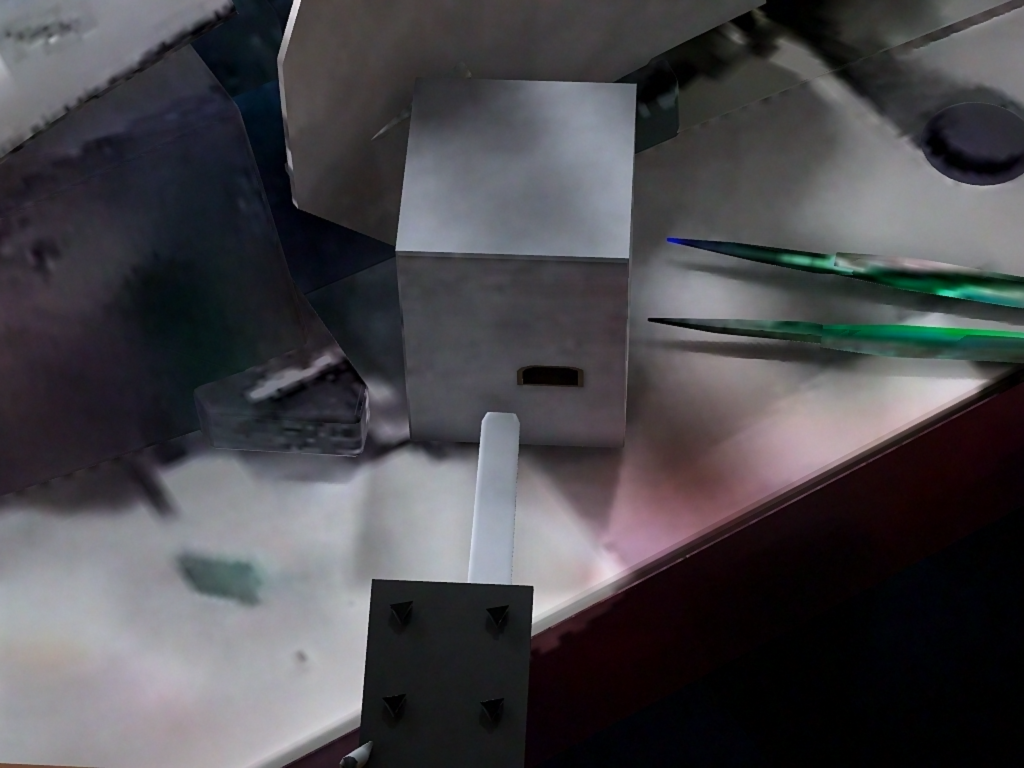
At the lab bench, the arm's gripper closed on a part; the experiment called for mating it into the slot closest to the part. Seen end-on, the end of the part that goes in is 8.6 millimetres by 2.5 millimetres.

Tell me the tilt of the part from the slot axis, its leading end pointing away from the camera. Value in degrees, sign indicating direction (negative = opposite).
-16
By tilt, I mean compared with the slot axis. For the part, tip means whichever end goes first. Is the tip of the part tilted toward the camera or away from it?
toward
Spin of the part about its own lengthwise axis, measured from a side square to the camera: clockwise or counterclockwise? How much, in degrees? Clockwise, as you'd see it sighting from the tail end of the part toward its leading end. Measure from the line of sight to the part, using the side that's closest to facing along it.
3 degrees counterclockwise
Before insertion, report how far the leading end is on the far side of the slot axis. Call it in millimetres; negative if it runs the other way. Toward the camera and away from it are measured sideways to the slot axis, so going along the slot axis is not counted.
+3.1
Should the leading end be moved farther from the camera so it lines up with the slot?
No
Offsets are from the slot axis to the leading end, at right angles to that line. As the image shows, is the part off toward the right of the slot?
No
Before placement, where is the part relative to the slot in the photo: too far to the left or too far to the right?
It's too far to the left.
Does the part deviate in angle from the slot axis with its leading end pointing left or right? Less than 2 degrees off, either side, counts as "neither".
neither
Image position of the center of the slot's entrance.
(550, 376)
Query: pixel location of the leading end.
(501, 414)
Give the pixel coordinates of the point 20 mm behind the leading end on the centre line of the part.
(496, 503)
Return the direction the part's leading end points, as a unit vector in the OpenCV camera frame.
[0.05, -0.92, 0.38]
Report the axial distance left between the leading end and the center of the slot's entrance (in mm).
8.7
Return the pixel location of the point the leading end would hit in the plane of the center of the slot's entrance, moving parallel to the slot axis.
(503, 381)
